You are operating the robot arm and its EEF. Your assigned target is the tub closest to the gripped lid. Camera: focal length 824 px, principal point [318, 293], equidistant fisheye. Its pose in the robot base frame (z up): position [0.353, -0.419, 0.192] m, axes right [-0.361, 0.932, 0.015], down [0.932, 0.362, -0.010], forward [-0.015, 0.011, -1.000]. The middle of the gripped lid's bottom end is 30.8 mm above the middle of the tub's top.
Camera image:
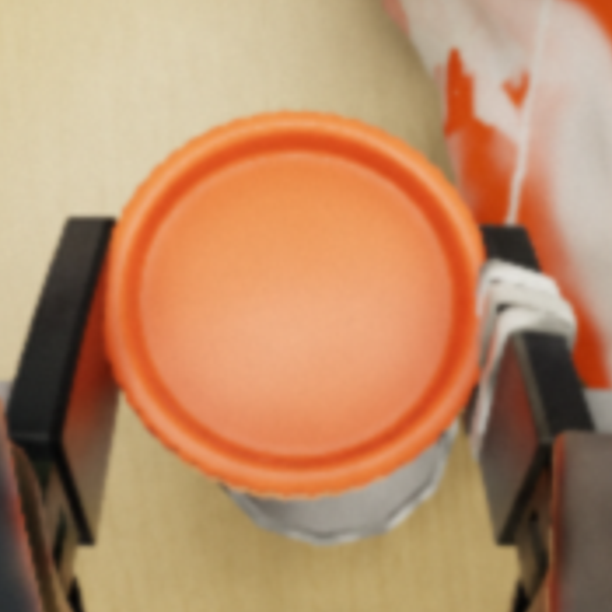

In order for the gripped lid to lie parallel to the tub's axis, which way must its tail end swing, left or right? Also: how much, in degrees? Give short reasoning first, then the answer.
Leading end at [296, 308]
10 mm back along its center line: [298, 289]
If it were straight, that would be at [295, 309]
The difference has a component of 3.1 px right
At about 8.09 px/mm, that's 3.1 / 8.09 = 0.4 mm
Its tail end leans asin(0.4 / 10) = 2° that way, so its leading end points left
Answer: left, 2°
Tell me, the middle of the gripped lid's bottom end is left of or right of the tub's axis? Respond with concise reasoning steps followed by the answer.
Leading end at [296, 308], tub at [329, 421]
Gap along the axis ≈ 30.8 mm
Pushed straight on, it lands at [298, 307]
Its miss has a component of 31.1 px left
Scale that way ≈ 5.77 px/mm
Offset = 31.1 / 5.77 = 5.4 mm
Answer: left
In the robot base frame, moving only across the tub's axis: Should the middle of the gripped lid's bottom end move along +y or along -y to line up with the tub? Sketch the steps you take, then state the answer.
Move right ≈ 5.4 mm, along [-0.36, 0.93, 0.00]
Move down in the image ≈ 20.0 mm, along [0.93, 0.36, 0.00]
y: 5.4 × 0.93 + 20.0 × 0.36 = 12.2 mm
Answer: +y
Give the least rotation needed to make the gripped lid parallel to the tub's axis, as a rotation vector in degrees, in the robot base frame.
[-3, 14, 0]
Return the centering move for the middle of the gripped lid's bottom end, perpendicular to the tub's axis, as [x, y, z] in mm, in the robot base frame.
[16.7, 12.2, 0.0]
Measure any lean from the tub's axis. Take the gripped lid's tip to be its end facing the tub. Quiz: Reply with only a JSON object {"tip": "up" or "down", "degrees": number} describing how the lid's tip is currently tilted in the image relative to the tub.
{"tip": "down", "degrees": 14}
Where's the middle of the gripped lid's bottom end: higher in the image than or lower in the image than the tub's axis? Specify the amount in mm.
higher, 20.0 mm
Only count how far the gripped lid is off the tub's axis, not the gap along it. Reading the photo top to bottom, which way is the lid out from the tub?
Toward the top
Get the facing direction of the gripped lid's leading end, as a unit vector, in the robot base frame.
[0.24, 0.05, -0.97]
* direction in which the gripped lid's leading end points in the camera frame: [-0.05, 0.25, 0.97]
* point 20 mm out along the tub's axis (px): [333, 440]
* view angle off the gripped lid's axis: 13°
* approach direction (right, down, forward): [-0.02, 0.01, 1.00]
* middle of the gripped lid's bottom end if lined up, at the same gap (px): [335, 454]
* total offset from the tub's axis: 20.7 mm
